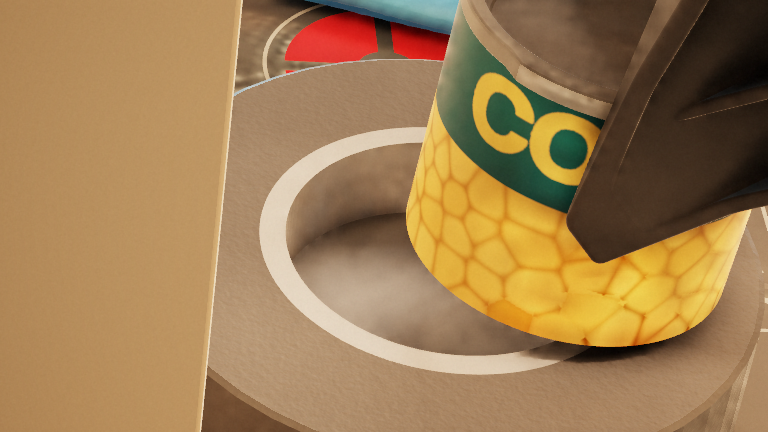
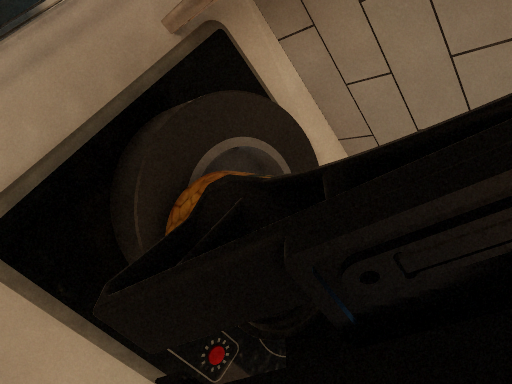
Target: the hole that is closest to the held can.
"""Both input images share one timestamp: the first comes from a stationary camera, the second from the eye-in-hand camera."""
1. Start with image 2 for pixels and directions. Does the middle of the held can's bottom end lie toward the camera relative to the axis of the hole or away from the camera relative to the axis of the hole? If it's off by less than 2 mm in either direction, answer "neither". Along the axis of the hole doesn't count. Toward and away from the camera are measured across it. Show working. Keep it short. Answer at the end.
Image 2: leading end at x=223, y=231, hole at x=247, y=204
Image 1: leading end at x=565, y=242, hole at x=450, y=243
Let g be the gap along the axis, d the offset away from image 2's camera, and s the offset downward in image 2
s ≈ 16.7 mm
In image 2 it looks -10.8 mm out along the axis: 0.58 g + 0.81 d - 0.06 s = -10.8
In image 1 it looks 22.5 mm across the axis (right is positive): -0.71 d + 0.7 s = 22.5
Solving: g = 4.4 mm, d = -15.2 mm
Answer: Toward
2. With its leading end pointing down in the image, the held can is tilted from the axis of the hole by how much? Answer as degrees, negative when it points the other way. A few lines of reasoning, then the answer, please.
Leading end at x=223, y=231
10 mm back along its center line: x=234, y=235
If it were straight, that would be at x=234, y=234
The difference has a component of 1.6 px down in the image
At about 1.99 px/mm, that's 1.6 / 1.99 = 0.8 mm
Its back end leans asin(0.8 / 10) = 5° that way, so its leading end points up in the image
Answer: -5
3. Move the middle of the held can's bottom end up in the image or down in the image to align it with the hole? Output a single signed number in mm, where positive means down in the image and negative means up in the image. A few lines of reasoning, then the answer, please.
Leading end at x=223, y=231, hole at x=247, y=204
Gap along the axis ≈ 4.3 mm
Pushed straight in, it lands at x=219, y=230
Its miss has a component of 30.3 px down in the image
Scale that way ≈ 1.82 px/mm
Offset = 30.3 / 1.82 = 16.6 mm
Answer: -16.6
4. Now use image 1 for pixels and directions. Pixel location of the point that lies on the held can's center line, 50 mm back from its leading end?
x=624, y=32
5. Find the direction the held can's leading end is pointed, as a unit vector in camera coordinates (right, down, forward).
[-0.18, 0.79, 0.58]
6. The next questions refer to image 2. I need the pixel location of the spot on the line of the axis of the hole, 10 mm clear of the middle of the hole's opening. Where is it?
x=257, y=205
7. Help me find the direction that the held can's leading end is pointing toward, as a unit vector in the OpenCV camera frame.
[-0.58, -0.11, 0.81]
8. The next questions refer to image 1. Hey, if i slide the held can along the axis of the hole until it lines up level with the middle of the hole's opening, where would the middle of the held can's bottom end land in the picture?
x=562, y=259
